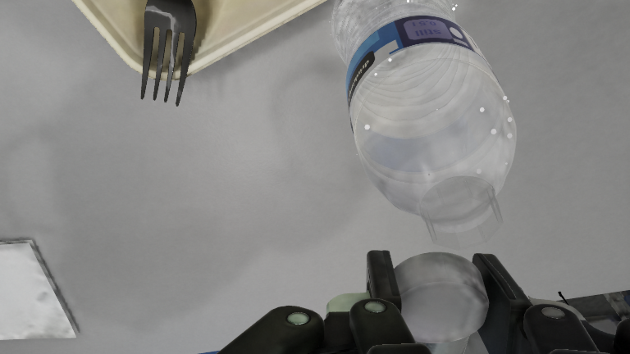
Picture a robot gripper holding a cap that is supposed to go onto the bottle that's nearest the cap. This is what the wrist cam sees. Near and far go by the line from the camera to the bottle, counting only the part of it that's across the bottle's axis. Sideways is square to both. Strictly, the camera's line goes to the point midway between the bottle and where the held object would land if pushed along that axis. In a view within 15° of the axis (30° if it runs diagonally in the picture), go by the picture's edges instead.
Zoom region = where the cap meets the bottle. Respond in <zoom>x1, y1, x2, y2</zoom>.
<zoom>310, 110, 540, 340</zoom>
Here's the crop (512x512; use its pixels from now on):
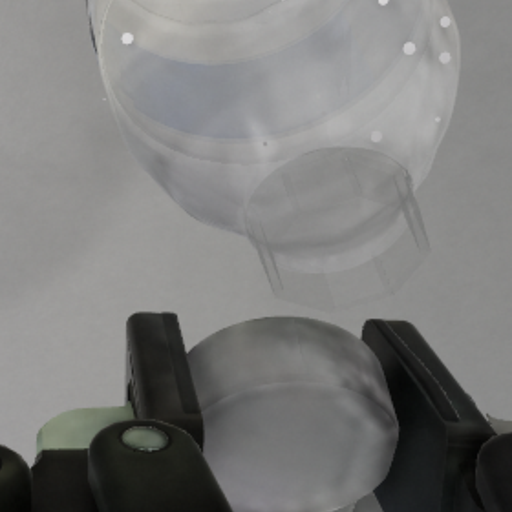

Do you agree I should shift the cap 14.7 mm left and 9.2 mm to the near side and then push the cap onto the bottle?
Not yet. That move goes the wrong way. Tilt the cap's rear end 3° right, pivoting on its leading end. Move the cap 14.7 mm right and 9.2 mm to the near side. Then guide it straight on.
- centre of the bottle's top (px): x=345, y=253
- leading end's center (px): x=274, y=386
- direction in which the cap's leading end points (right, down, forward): [0.04, -0.61, 0.79]
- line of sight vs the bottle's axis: 46°
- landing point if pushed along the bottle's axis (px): x=257, y=322
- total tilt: 3°
